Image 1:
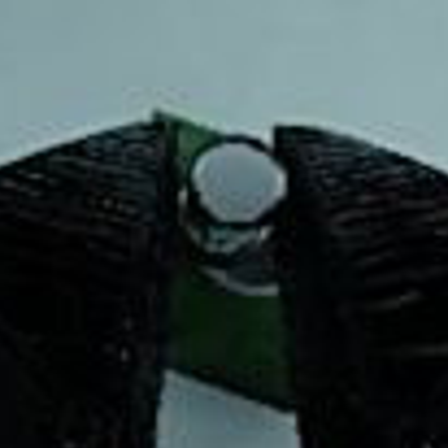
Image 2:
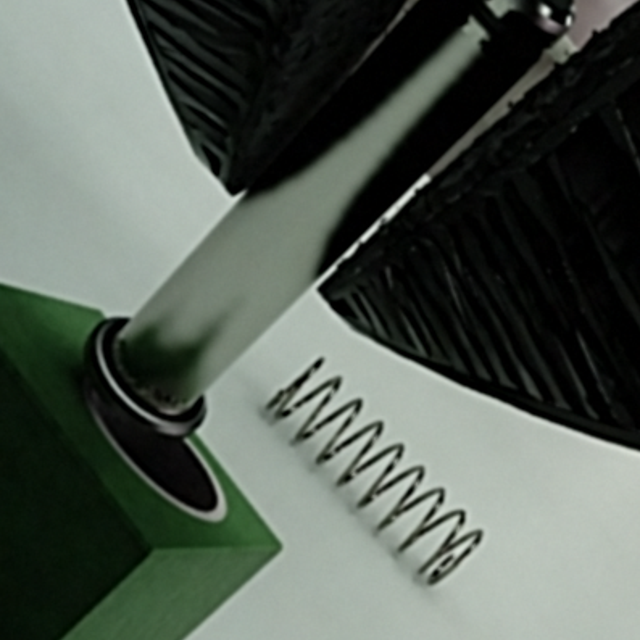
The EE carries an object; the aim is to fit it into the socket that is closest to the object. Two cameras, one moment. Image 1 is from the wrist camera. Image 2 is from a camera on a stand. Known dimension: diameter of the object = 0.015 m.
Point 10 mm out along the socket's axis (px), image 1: [261, 204]
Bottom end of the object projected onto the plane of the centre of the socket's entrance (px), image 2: [119, 406]
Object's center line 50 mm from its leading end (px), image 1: [234, 190]
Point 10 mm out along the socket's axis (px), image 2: [220, 383]
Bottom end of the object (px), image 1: [220, 219]
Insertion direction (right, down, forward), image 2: [-0.70, 0.61, 0.38]
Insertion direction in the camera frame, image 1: [-0.03, 0.39, 0.92]
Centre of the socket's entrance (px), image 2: [156, 446]
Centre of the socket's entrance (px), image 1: [257, 230]
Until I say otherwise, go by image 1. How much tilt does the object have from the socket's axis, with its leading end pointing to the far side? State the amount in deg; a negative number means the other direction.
19
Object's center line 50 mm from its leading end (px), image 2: [471, 38]
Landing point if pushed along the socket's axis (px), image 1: [220, 228]
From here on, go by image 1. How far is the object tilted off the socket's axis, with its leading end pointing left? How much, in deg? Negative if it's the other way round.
2
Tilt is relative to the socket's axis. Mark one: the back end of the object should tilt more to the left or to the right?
left
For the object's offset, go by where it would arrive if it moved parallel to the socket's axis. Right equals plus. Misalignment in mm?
-6 mm
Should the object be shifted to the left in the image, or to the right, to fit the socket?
It should be shifted to the right.
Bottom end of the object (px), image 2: [141, 384]
